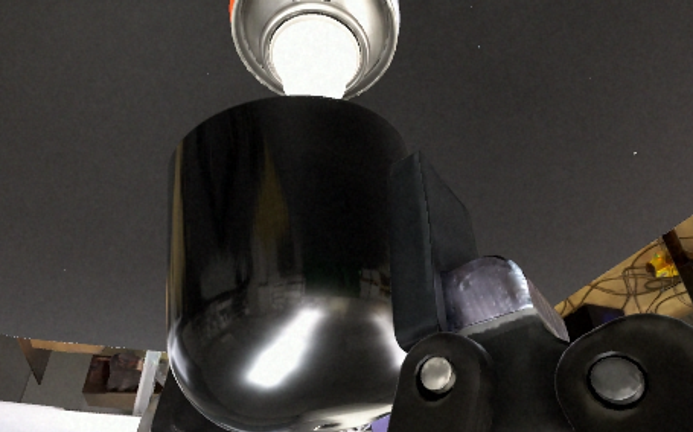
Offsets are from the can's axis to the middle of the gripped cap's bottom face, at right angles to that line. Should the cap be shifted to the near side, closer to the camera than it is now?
No

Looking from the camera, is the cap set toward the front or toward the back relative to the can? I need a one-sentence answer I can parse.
It is set toward the front.

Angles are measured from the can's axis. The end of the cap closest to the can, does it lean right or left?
It leans left.

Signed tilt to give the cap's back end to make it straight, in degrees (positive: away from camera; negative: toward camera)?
-4°

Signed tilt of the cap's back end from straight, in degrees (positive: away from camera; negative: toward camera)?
+4°

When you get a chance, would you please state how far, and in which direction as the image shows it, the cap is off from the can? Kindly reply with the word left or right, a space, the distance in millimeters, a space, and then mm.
left 4 mm

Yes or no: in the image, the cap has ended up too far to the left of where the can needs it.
Yes

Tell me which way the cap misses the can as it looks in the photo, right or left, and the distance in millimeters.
Left, 4 millimeters
